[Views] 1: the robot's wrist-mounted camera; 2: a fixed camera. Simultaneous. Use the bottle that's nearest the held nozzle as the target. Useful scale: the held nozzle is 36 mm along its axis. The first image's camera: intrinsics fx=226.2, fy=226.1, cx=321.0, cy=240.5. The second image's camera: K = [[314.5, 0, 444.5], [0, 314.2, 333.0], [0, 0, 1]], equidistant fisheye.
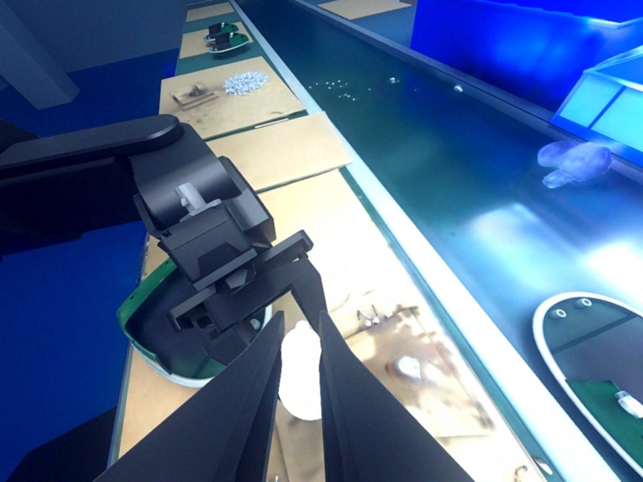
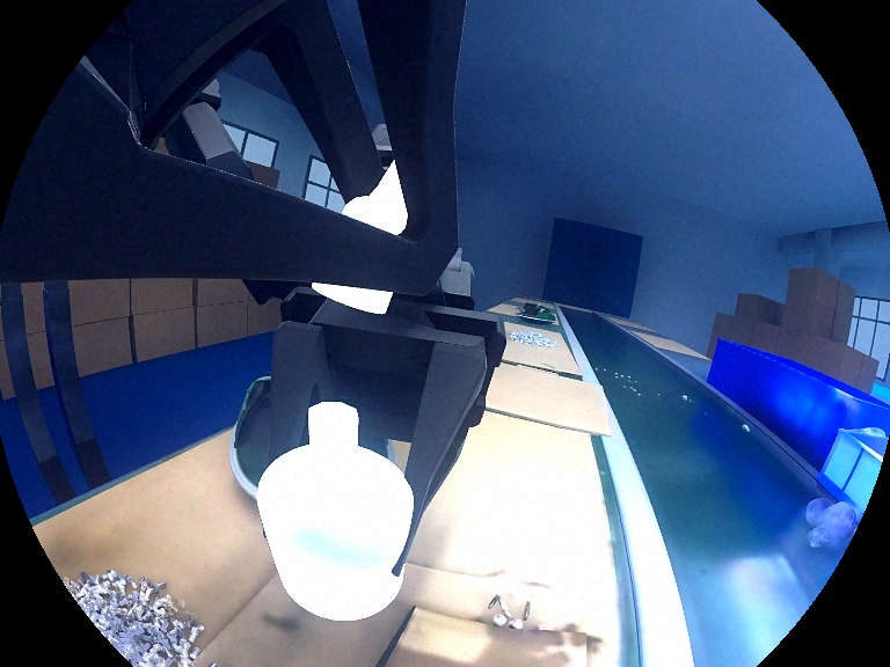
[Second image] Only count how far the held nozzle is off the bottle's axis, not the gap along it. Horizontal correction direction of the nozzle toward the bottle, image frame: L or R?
L
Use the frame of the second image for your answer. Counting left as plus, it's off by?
-2.1 mm
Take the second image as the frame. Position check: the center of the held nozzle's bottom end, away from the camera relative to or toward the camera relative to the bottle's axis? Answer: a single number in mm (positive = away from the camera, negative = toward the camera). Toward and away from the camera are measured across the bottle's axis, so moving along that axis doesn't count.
-2.5
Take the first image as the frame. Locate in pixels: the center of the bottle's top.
(304, 371)
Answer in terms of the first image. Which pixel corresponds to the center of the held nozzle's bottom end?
(300, 362)
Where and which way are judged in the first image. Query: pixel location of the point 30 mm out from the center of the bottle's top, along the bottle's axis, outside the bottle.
(293, 362)
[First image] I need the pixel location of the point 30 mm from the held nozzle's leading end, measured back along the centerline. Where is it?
(300, 332)
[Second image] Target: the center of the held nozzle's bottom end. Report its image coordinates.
(348, 298)
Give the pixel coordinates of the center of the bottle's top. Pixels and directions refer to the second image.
(333, 413)
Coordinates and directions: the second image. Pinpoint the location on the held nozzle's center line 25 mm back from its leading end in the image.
(393, 190)
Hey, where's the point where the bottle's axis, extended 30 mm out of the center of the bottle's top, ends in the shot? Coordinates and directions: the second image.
(339, 290)
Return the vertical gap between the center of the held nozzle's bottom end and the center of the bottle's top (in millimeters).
28.7 mm
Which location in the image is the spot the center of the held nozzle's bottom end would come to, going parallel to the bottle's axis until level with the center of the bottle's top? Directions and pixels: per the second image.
(341, 418)
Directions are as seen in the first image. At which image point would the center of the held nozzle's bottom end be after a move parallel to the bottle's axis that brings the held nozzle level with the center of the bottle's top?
(310, 370)
